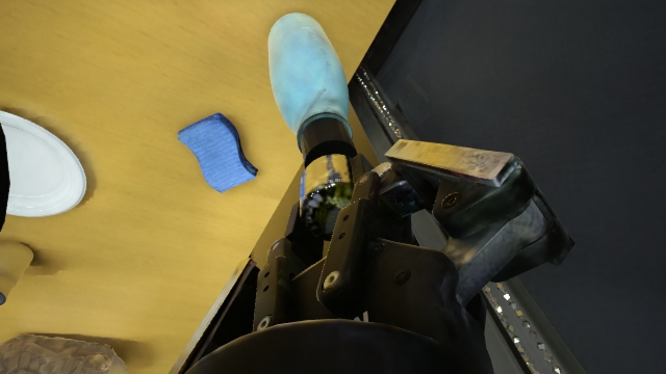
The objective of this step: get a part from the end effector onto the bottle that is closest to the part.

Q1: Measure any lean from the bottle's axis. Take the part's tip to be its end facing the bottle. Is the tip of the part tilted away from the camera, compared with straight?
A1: Yes

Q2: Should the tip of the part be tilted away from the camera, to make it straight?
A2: No

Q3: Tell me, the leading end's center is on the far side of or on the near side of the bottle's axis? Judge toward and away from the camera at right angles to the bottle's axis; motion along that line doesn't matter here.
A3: far side

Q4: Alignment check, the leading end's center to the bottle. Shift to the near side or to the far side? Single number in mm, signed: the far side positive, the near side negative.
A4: -3.8
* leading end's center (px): [334, 183]
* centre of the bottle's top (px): [332, 163]
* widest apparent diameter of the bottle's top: 55 px
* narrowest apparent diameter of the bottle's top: 44 px
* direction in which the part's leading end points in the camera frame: [-0.07, -0.54, 0.84]
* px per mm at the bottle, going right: 1.6
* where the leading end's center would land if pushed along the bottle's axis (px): [330, 169]
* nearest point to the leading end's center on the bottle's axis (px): [336, 177]
